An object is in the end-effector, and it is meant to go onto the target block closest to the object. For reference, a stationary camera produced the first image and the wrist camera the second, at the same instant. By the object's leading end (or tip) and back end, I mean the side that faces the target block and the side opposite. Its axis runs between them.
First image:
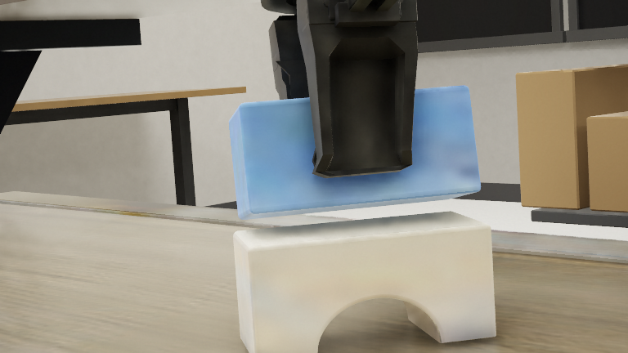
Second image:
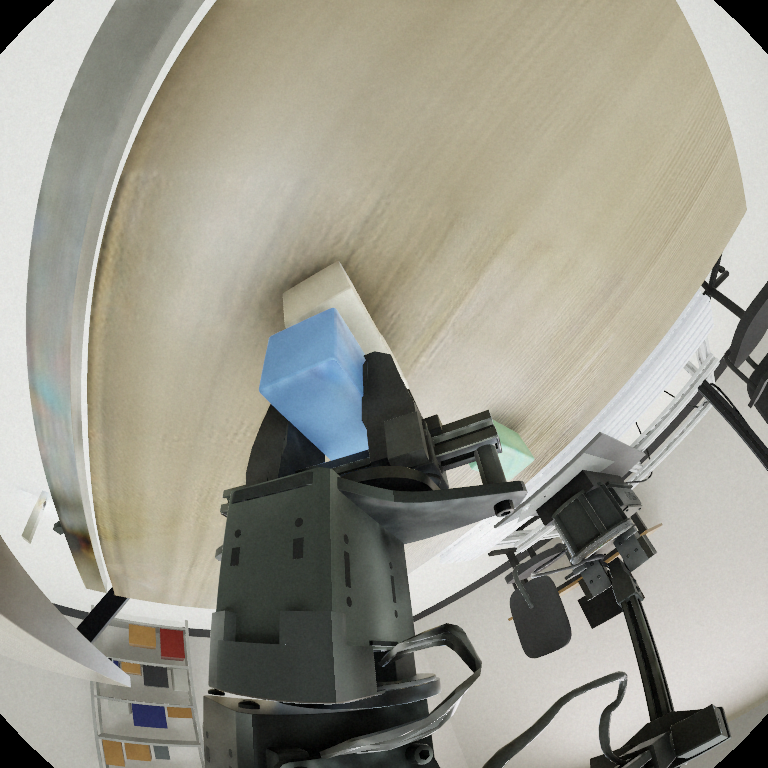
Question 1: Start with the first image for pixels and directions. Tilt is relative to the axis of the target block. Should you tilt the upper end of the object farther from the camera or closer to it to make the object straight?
closer

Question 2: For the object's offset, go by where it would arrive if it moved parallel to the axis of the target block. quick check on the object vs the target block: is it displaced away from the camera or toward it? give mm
away from the camera, 7.7 mm

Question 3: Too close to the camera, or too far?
Too far.

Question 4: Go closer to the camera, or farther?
Closer.

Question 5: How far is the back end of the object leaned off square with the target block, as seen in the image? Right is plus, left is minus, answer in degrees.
-3°

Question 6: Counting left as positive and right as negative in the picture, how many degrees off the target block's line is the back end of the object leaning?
3°

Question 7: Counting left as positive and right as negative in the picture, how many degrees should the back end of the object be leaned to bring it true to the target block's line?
-3°
